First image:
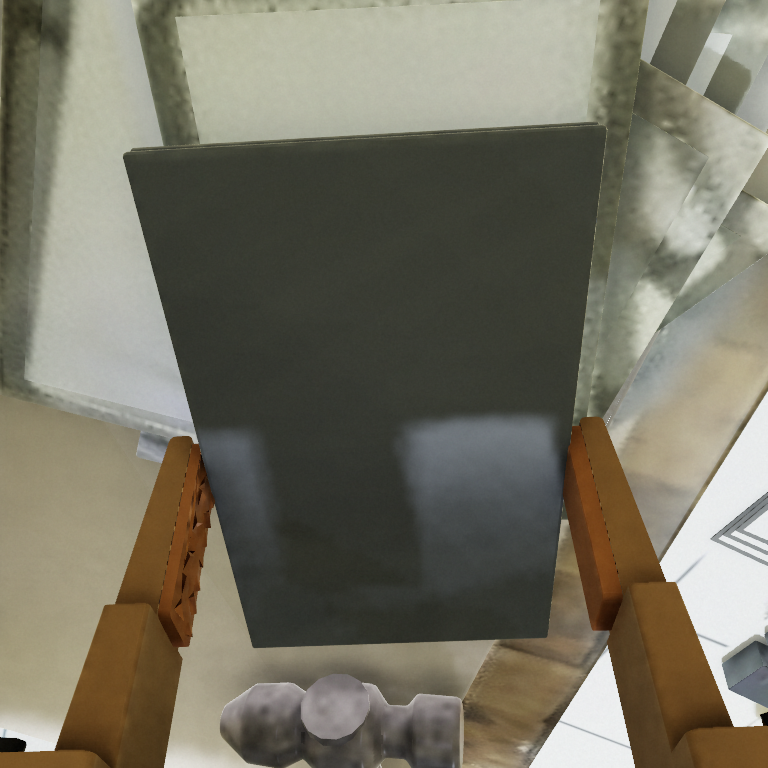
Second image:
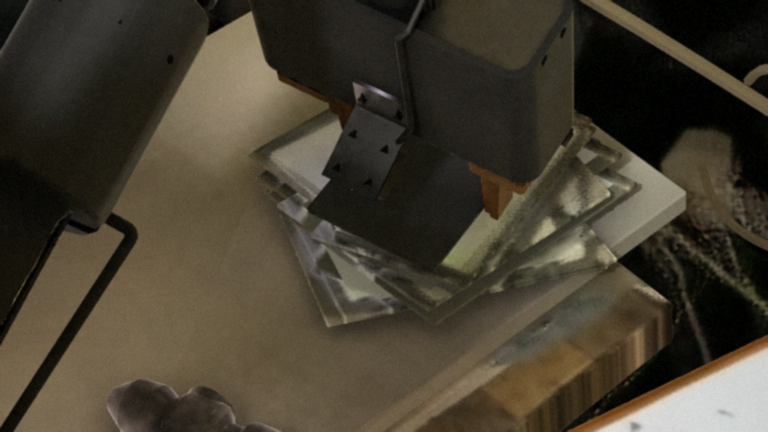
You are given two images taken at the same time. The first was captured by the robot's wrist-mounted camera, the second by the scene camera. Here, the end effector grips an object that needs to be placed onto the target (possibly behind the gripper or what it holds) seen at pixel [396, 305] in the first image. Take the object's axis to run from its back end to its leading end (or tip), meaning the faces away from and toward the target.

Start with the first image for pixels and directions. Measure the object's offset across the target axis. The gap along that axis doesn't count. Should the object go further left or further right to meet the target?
left

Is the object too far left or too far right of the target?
right

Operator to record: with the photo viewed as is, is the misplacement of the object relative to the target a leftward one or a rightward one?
Rightward

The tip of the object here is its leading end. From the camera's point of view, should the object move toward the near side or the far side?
Toward the near side.

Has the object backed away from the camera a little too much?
Yes

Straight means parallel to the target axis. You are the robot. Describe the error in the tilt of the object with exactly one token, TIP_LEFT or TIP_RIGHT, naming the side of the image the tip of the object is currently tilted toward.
TIP_LEFT
